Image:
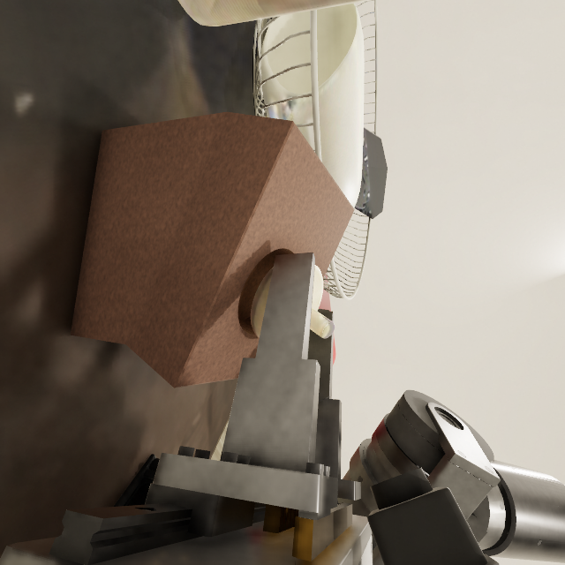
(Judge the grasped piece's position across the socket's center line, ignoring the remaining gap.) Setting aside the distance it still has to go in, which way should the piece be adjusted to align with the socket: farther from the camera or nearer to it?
Nearer

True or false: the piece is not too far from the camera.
False
